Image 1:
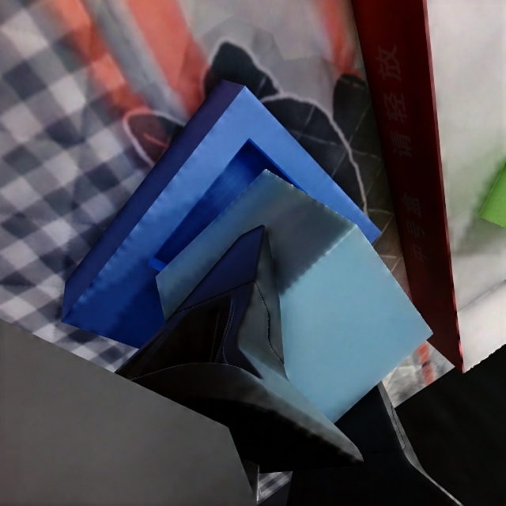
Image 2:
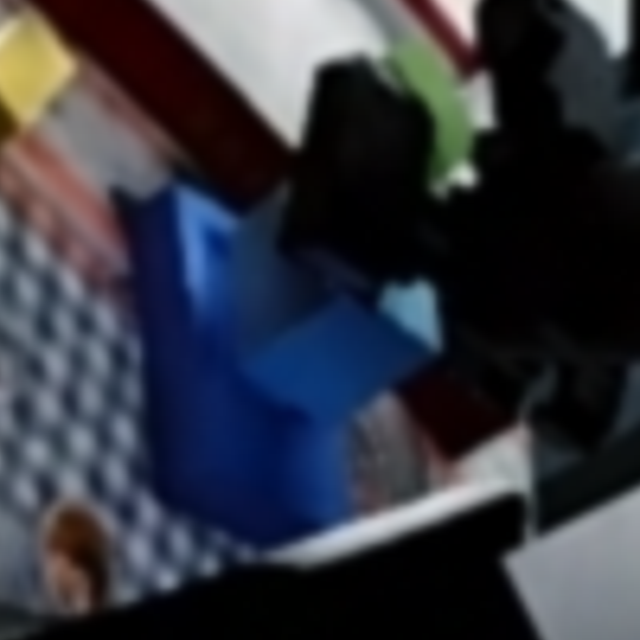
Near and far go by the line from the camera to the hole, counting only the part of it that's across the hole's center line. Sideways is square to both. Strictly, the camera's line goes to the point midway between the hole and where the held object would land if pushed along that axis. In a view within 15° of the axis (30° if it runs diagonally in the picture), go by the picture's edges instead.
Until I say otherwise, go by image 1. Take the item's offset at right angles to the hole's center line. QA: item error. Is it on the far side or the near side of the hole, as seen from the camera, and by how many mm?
Far side, 6 mm
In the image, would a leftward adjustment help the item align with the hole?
No
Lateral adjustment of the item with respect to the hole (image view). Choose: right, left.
Right
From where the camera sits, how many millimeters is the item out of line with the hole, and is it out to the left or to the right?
5 mm, to the left
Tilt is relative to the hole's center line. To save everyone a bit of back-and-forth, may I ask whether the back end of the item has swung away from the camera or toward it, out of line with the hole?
Toward
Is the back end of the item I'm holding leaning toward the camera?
Yes.
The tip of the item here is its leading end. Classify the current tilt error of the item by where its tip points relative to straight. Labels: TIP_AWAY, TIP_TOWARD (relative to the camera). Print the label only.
TIP_AWAY
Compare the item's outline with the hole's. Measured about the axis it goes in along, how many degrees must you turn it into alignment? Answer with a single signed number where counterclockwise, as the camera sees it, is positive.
+7 degrees
